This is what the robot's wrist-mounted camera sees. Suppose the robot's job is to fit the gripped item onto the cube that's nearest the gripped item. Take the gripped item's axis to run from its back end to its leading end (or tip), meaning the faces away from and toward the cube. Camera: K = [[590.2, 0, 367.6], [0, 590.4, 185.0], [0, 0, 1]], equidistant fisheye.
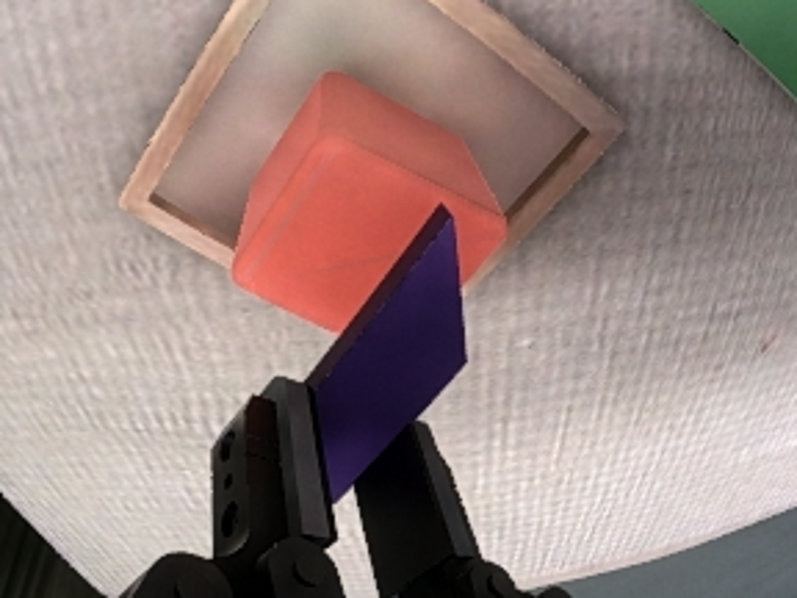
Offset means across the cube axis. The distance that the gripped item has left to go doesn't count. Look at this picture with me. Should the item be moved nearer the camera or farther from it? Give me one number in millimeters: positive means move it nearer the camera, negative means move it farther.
+6 mm
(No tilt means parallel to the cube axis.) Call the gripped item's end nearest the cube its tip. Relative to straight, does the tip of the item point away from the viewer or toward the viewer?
away
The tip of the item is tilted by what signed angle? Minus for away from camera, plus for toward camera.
-3°
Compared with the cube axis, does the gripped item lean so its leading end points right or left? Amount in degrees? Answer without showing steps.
left, 12 degrees
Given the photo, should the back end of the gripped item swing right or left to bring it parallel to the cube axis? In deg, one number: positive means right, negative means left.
-12
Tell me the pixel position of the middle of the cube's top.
x=367, y=261
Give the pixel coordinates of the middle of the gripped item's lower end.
x=376, y=371
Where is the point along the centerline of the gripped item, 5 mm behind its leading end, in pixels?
x=382, y=387
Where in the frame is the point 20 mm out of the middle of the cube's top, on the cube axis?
x=370, y=315
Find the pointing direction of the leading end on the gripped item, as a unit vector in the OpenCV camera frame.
[-0.23, -0.41, 0.88]
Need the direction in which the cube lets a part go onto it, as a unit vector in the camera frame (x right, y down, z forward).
[-0.04, -0.48, 0.88]
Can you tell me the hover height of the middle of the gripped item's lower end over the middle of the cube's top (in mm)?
32 mm
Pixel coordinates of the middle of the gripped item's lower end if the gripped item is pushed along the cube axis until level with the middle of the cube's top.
x=370, y=279
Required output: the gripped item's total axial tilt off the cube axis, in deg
12 degrees
